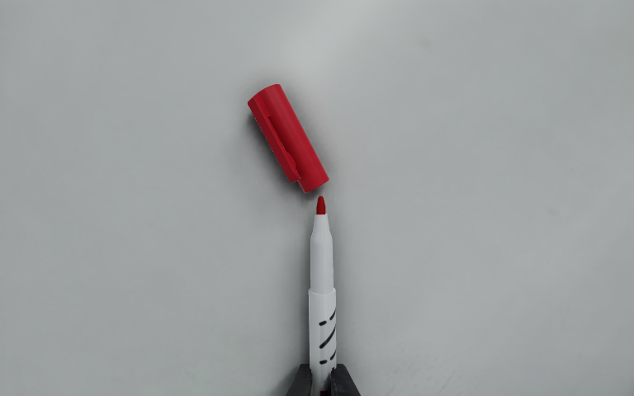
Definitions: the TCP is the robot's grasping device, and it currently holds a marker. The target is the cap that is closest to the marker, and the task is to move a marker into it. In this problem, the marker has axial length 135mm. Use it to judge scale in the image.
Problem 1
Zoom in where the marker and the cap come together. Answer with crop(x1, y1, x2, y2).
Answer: crop(260, 170, 400, 310)
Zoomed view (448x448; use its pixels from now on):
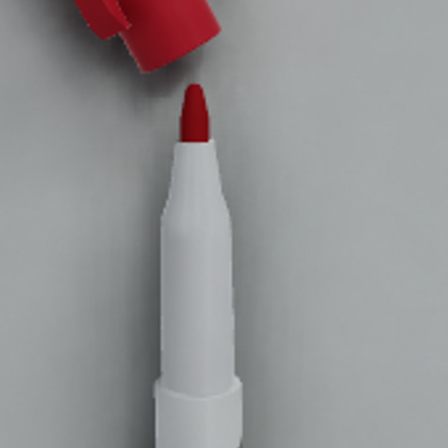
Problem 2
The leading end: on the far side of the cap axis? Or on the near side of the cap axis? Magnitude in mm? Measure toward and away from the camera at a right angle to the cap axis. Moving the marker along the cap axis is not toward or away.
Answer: Unclear from this view: probably between 21.0 mm to the near side and 3.0 mm to the near side. A closer look or another angle would help.
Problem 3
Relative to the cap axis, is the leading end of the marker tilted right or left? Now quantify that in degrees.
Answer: right, 28°
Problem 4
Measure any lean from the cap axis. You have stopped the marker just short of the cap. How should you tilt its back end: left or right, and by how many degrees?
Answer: Right, 28°
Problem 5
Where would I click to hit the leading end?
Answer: (194, 82)
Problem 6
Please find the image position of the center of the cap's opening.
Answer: (182, 52)
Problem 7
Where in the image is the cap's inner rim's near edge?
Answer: (184, 54)
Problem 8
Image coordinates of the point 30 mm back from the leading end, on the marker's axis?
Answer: (197, 338)
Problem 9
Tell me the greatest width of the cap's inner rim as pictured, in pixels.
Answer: 78 px
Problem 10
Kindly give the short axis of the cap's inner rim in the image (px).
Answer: 6 px
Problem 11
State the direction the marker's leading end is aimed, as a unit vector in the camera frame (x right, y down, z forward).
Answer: [-0.01, -0.99, -0.10]
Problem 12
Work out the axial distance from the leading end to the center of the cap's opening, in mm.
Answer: 3.2 mm
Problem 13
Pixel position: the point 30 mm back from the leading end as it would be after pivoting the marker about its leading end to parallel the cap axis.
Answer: (317, 306)
